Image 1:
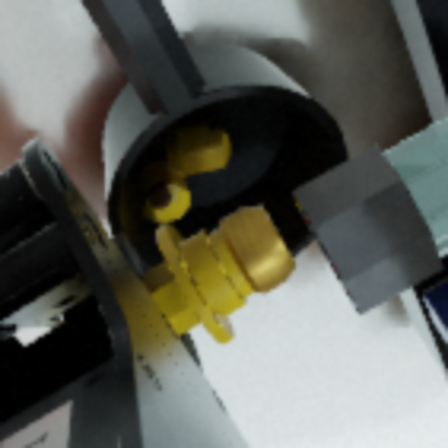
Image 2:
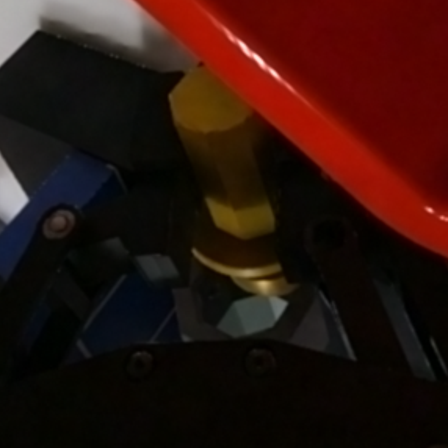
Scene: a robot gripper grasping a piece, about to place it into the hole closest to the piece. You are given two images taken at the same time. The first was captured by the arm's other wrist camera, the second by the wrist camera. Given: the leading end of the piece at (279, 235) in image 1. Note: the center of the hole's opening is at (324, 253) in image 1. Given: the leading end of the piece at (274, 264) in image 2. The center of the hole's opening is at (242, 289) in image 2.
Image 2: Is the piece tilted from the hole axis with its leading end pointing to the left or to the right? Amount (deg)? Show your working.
Leading end at (274, 264)
50 mm back along its center line: (219, 102)
If it were straight, that would be at (223, 98)
The difference has a component of 5.8 px to the left
At about 6.23 px/mm, that's 5.8 / 6.23 = 0.9 mm
Its tail end leans asin(0.9 / 50) = 1° that way, so its leading end points to the right
Answer: 1° right
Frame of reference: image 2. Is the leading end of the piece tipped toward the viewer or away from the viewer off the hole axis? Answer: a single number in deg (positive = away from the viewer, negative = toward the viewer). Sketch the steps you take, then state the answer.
If it were straight, the piece would be seen about 33° from end-on
It's seen about 33° from end-on
Its tail end leans 33 - 33 = 0°
Answer: 0
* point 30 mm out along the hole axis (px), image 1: (200, 321)
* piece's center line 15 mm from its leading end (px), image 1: (218, 271)
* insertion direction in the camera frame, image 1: [0.87, -0.49, -0.03]
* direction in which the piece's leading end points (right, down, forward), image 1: [0.87, -0.50, -0.02]
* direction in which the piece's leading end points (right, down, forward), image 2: [0.21, 0.65, 0.73]
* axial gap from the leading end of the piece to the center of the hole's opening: 6.4 mm
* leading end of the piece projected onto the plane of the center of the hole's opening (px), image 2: (279, 280)
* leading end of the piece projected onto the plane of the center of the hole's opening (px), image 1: (306, 220)
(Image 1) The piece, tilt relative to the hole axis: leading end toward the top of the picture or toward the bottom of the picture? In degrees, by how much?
1° up
